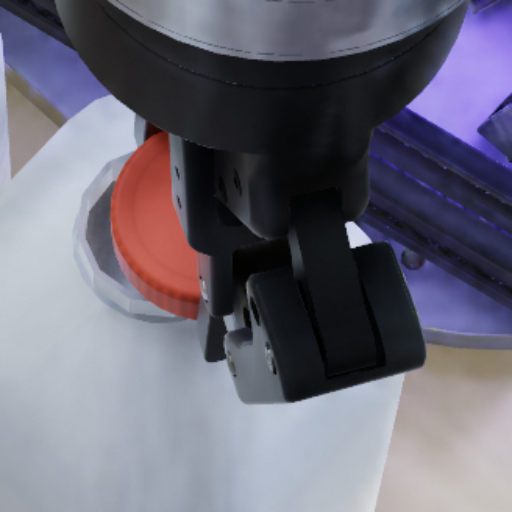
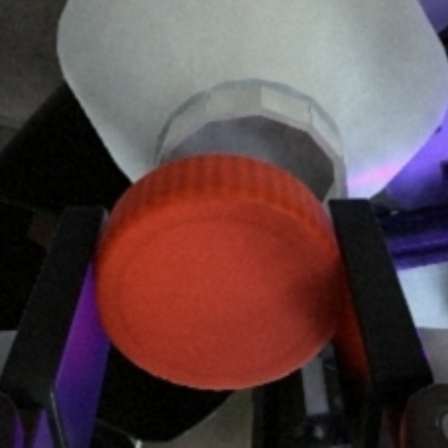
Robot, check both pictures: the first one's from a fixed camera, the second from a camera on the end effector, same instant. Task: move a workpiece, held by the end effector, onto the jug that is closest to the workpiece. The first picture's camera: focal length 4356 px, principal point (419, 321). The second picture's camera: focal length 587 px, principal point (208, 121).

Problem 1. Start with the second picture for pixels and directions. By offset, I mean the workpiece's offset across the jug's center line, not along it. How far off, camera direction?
9 mm too far from the camera.

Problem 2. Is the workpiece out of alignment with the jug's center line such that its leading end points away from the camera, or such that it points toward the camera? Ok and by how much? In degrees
1.0 degrees away

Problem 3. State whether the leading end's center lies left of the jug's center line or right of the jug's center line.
left

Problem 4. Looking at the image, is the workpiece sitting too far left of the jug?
Yes

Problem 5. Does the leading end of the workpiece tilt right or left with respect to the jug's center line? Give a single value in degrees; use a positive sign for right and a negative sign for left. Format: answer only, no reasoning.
-3.0
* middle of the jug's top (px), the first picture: (161, 223)
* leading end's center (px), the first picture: (210, 231)
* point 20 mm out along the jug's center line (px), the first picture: (162, 191)
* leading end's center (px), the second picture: (218, 250)
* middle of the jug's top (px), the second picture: (249, 198)
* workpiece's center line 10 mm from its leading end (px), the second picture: (217, 289)
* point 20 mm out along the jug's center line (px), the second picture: (247, 275)
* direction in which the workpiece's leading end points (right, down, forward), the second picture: [0.03, -0.41, 0.91]
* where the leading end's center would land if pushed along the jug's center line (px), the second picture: (219, 239)
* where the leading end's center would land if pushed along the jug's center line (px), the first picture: (210, 236)

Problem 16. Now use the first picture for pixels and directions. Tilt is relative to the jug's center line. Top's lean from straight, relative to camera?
2.6° away from the camera.

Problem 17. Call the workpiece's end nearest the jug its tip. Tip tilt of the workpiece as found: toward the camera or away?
As found, the tip is tilted 2.6° toward the camera.
